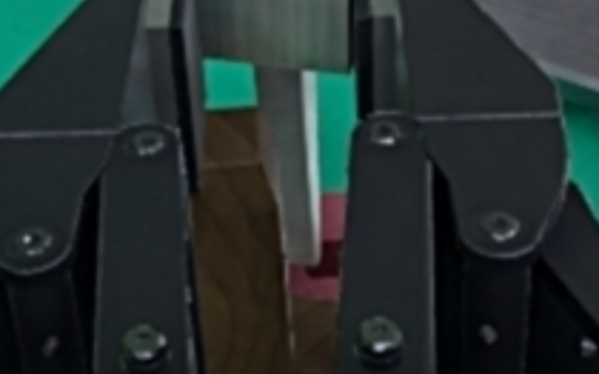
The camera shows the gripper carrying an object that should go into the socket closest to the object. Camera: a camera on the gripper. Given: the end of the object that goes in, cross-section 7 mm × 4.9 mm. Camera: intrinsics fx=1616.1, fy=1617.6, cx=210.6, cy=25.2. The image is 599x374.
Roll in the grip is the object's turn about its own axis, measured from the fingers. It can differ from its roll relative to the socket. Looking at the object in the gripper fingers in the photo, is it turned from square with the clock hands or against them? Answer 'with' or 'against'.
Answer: with

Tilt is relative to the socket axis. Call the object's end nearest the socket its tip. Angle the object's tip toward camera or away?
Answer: toward

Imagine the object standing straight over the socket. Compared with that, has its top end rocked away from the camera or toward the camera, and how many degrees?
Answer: Toward the camera, 10 degrees.

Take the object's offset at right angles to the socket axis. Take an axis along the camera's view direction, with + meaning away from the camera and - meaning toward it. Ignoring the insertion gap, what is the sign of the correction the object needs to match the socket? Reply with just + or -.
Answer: +

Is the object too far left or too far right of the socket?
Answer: left

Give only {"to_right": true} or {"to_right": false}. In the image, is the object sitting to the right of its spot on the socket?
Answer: {"to_right": false}

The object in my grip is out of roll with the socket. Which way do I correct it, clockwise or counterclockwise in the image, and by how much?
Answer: Counterclockwise, by 12°.
